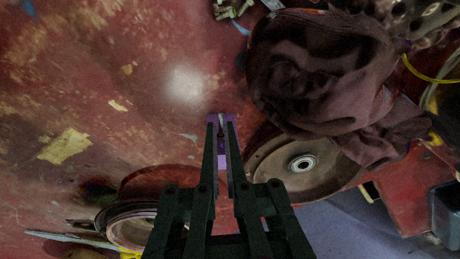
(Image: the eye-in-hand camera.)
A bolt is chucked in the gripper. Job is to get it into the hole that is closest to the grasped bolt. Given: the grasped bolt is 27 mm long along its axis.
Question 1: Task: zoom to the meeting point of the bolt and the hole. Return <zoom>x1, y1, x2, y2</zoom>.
<zoom>160, 100, 260, 200</zoom>
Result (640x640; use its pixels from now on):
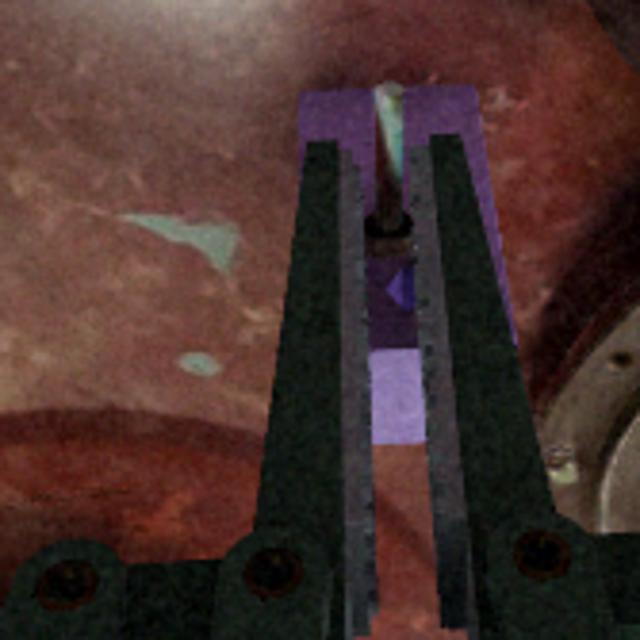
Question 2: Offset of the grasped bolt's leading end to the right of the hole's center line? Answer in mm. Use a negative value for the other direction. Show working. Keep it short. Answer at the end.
Leading end at (388,244), hole at (417,288)
Gap along the axis ≈ 15.1 mm
Pushed straight in, it lands at (390,314)
Its miss has a component of 27.9 px to the left
Scale that way ≈ 6.23 px/mm
Offset = 27.9 / 6.23 = 4.5 mm
Answer: -4.5
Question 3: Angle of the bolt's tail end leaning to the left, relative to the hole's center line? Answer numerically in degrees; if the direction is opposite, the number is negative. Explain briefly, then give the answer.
Leading end at (388,244)
20 mm back along its center line: (385,131)
If it were straight, that would be at (385,140)
The difference has a component of 0.7 px to the left
At about 7.02 px/mm, that's 0.7 / 7.02 = 0.1 mm
Its tail end leans asin(0.1 / 20) = 0° that way
Answer: 0
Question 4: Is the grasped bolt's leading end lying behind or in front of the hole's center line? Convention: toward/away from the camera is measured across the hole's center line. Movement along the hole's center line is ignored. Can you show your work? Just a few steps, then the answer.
Leading end at (388,244), hole at (417,288)
Gap along the axis ≈ 15.1 mm
Pushed straight in, it lands at (390,314)
Its miss has a component of 26.0 px toward the viewer
Scale that way ≈ 4.42 px/mm
Offset = 26.0 / 4.42 = 5.9 mm
Answer: In front
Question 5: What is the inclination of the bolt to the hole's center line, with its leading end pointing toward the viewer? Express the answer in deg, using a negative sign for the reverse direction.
7
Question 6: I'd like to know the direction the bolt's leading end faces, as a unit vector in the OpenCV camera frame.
[0.00, 0.84, 0.55]
